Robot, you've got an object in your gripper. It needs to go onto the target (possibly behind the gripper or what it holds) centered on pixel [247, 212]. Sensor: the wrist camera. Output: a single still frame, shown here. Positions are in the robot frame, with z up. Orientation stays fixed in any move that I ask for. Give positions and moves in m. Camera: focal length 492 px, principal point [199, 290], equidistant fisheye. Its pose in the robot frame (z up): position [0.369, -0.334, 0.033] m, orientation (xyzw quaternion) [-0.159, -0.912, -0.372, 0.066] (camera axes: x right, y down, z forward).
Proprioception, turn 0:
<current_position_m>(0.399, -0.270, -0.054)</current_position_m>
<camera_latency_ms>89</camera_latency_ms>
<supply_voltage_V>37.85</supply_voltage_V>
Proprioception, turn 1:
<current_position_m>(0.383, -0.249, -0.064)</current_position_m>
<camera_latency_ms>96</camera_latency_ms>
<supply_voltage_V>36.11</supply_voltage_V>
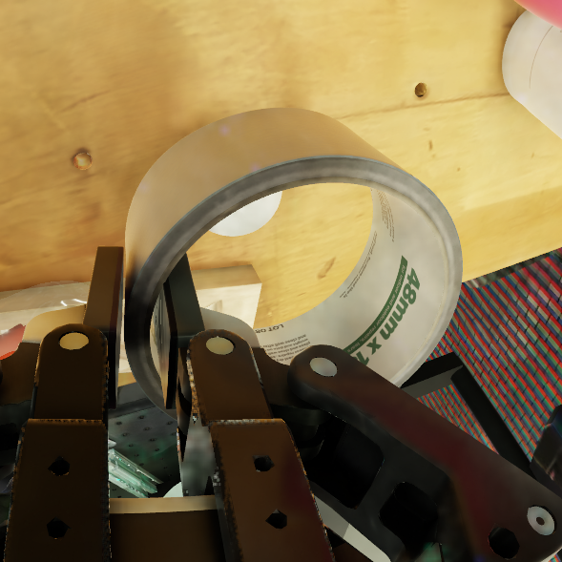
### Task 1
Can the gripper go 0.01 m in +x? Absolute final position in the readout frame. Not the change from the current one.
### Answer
(0.393, -0.249, -0.064)

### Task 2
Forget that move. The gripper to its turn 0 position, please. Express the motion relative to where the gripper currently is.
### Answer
(0.016, -0.021, 0.010)

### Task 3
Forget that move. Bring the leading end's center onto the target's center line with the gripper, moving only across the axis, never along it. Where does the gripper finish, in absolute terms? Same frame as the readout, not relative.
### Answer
(0.383, -0.246, -0.064)
